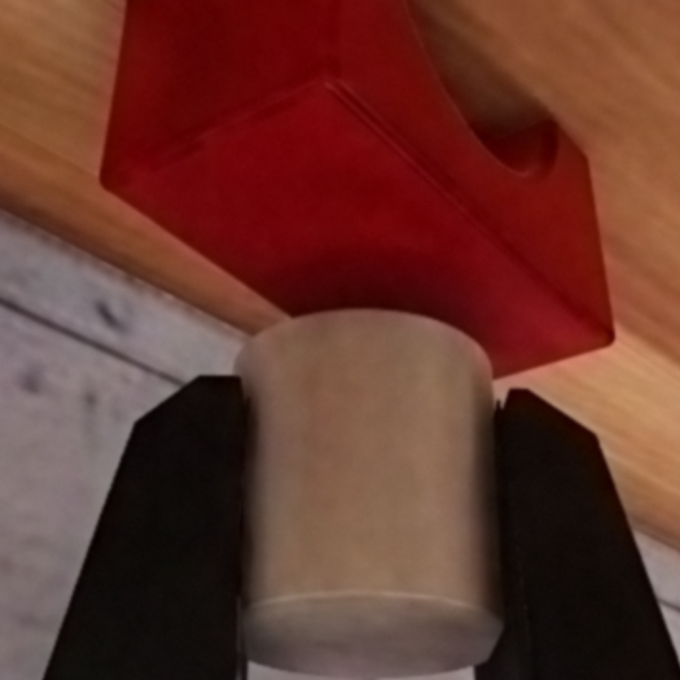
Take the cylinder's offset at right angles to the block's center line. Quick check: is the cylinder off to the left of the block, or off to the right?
It's off to the left.

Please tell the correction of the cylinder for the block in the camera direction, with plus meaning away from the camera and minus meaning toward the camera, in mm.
-7 mm
